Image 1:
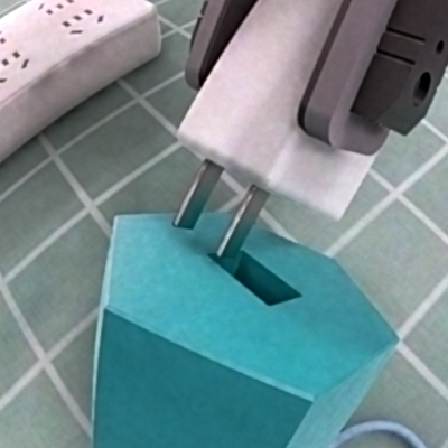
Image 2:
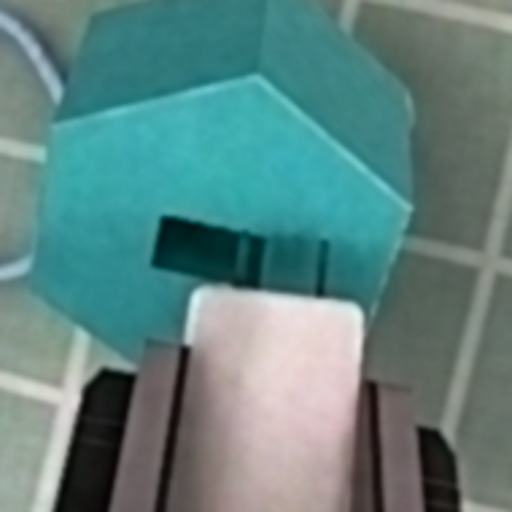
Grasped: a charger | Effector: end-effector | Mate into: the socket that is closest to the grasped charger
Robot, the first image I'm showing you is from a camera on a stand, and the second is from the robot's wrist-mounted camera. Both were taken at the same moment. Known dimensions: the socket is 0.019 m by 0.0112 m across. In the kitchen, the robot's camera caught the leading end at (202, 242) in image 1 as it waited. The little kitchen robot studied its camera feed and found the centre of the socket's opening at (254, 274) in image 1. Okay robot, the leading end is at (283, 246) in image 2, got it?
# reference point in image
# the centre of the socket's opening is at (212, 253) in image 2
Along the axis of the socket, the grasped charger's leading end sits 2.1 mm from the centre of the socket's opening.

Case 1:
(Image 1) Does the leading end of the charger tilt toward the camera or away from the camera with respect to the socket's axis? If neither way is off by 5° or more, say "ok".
Toward

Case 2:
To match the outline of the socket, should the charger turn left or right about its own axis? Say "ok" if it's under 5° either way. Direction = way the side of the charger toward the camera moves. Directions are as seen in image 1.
Left

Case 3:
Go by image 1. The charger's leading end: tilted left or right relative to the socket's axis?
Left

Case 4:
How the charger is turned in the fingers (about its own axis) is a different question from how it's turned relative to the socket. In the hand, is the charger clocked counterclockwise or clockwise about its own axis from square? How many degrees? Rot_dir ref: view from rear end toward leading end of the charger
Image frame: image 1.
Counterclockwise, 7°

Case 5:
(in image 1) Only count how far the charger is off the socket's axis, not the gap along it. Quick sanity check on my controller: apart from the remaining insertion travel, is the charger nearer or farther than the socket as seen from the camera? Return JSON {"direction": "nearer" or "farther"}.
{"direction": "farther"}
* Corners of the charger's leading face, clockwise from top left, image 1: (170, 224), (188, 227), (235, 260), (218, 258)
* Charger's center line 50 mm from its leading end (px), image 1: (323, 32)
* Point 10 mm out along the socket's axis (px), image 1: (270, 231)
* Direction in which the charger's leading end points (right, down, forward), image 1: [-0.49, 0.85, 0.18]
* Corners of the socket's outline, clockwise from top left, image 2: (161, 213), (276, 239), (260, 291), (149, 266)
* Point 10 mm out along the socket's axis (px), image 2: (206, 290)
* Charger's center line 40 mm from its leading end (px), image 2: (259, 461)
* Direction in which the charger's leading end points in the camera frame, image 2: [0.10, -0.81, 0.58]
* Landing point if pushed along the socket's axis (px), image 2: (284, 238)
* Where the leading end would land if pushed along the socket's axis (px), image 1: (199, 251)
